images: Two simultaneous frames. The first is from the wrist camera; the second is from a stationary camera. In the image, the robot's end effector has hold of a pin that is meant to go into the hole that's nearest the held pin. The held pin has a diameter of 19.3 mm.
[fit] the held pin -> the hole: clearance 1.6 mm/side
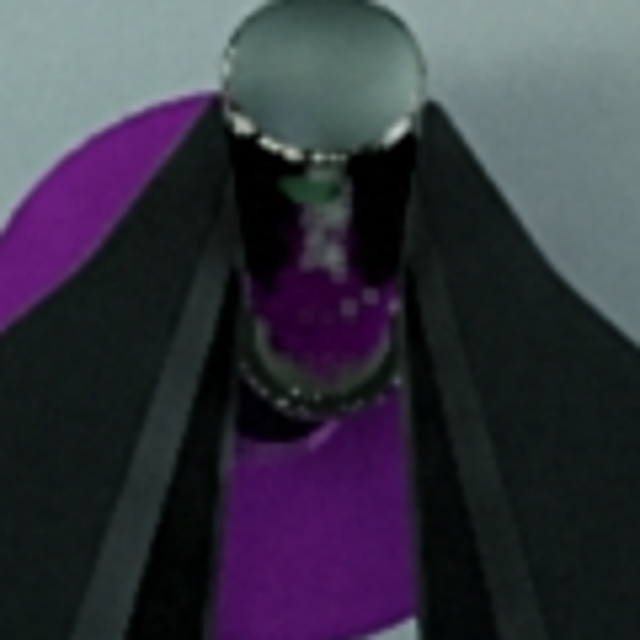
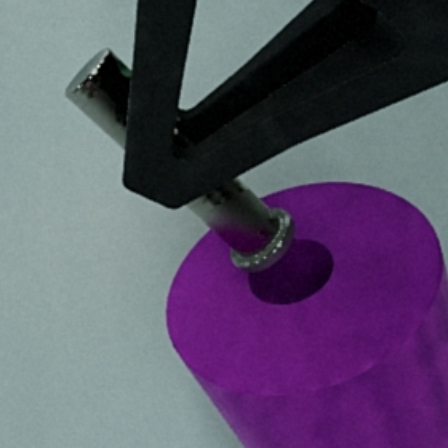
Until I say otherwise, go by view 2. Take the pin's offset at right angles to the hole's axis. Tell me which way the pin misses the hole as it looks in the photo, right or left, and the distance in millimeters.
Left, 3 millimeters

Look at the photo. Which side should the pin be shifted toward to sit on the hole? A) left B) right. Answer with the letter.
B

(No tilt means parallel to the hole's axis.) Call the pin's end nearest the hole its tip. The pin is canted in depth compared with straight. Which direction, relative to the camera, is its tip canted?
Toward the camera

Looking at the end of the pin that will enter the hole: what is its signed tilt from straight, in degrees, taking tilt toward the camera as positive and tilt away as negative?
4°

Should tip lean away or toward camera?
away

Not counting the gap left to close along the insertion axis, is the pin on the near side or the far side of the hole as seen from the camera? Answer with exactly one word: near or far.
far

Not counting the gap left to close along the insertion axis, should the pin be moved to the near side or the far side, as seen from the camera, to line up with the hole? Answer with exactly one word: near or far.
near

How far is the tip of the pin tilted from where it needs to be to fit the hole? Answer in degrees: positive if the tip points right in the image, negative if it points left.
+17°

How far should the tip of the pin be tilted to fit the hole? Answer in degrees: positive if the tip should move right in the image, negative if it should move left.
-17°

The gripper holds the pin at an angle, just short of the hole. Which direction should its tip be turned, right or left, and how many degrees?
Left, 17 degrees
